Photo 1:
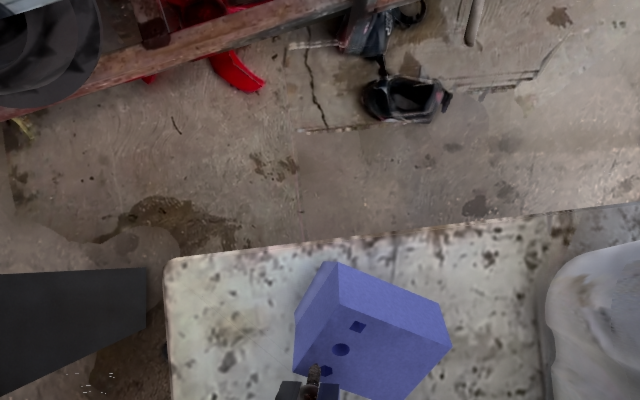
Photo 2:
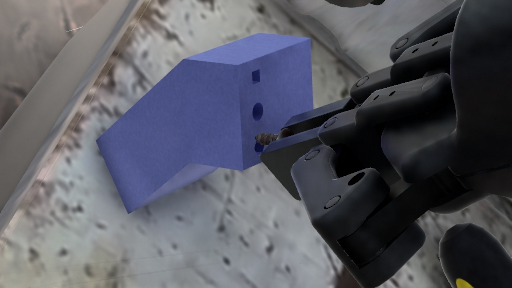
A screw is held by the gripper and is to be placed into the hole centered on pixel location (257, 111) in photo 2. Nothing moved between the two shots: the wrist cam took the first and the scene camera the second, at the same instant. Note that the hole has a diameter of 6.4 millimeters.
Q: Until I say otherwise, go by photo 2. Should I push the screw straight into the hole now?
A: No. Tilt the screw's tail end 9° away from the camera, pivoting on its leading end. Move the screw 9.0 mm up in the image and 3.5 mm away from the camera. Then push it straight in.
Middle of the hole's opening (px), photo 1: (340, 349)
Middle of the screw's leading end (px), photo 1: (315, 364)
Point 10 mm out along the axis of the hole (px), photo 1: (341, 372)
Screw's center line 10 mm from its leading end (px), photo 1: (312, 385)
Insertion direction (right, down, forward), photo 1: [0.01, -0.49, 0.87]
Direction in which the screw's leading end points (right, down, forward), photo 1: [0.12, -0.38, 0.92]
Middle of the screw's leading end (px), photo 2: (255, 137)
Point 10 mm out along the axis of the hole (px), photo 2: (281, 114)
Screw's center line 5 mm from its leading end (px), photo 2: (266, 139)
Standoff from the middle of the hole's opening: 3.1 mm
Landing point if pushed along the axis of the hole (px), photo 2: (248, 136)
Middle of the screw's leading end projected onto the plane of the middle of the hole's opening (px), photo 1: (316, 357)

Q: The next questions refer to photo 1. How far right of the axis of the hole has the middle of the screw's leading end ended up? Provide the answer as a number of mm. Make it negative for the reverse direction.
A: -8.9

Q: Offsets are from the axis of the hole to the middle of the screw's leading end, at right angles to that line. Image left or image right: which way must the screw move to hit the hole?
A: Image right
